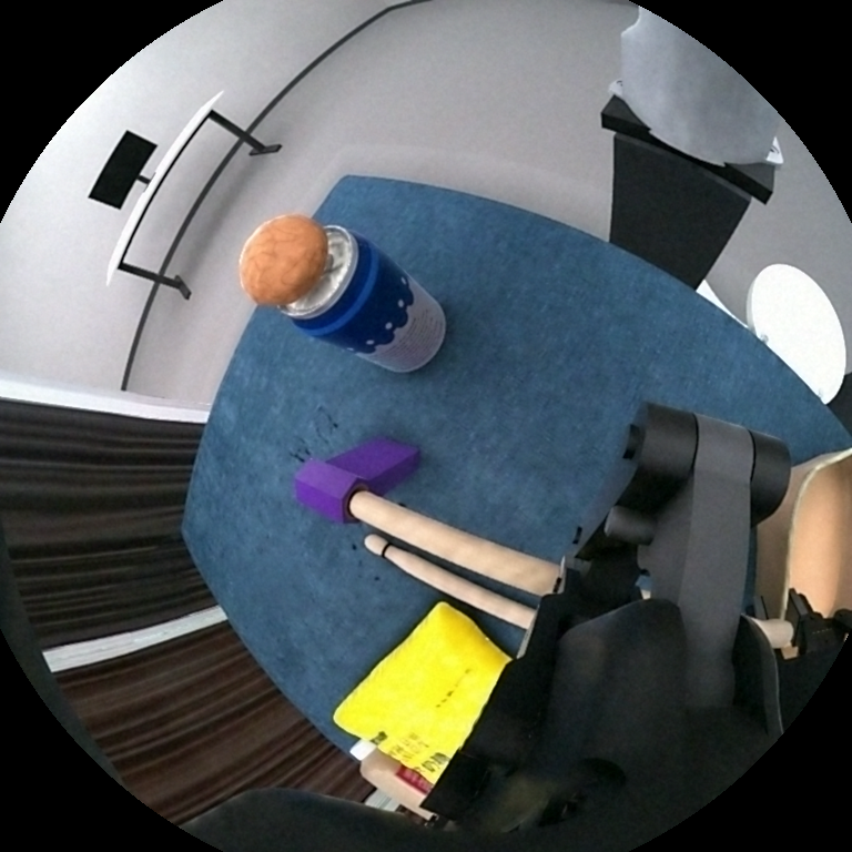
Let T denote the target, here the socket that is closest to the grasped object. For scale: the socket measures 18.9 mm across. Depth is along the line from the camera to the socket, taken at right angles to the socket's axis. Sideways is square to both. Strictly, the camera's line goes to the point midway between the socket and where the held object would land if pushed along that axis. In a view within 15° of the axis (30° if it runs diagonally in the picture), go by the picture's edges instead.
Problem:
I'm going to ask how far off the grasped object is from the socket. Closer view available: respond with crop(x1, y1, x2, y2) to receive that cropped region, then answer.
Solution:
crop(300, 450, 420, 570)
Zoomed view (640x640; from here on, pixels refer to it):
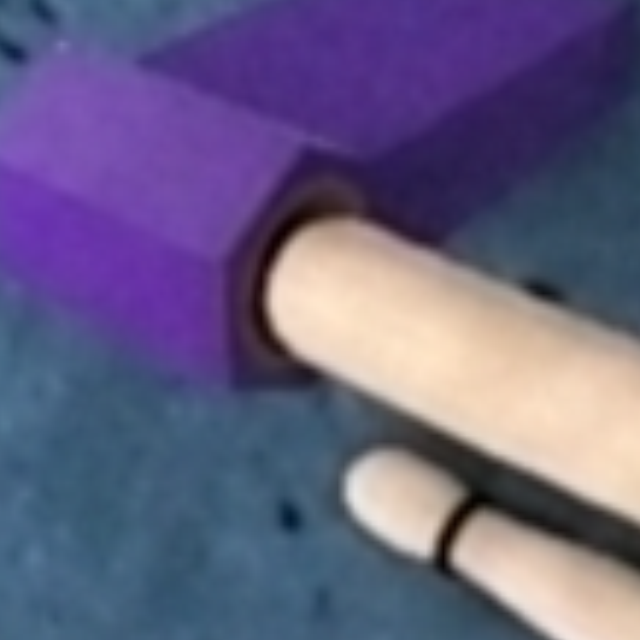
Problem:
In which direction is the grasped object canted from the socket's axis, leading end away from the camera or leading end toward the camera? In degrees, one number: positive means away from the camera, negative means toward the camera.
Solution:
5
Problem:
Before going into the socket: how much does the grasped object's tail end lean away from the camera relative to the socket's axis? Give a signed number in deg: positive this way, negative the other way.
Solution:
-5
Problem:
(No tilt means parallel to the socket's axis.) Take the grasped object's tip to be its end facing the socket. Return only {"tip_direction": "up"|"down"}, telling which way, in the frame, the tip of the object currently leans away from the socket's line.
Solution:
{"tip_direction": "up"}
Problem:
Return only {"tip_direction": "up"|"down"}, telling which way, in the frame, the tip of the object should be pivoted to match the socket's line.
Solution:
{"tip_direction": "down"}
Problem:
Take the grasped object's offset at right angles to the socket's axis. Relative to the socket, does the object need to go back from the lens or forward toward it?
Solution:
Back from the lens, 4.1 mm.
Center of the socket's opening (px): [307, 273]
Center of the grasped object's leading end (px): [299, 273]
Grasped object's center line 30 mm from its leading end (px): [528, 382]
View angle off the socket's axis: 58°
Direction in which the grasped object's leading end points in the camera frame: [-0.84, -0.21, 0.51]
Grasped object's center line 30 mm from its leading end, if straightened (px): [544, 376]
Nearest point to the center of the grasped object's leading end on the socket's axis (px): [319, 279]
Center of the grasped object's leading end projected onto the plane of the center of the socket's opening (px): [286, 268]
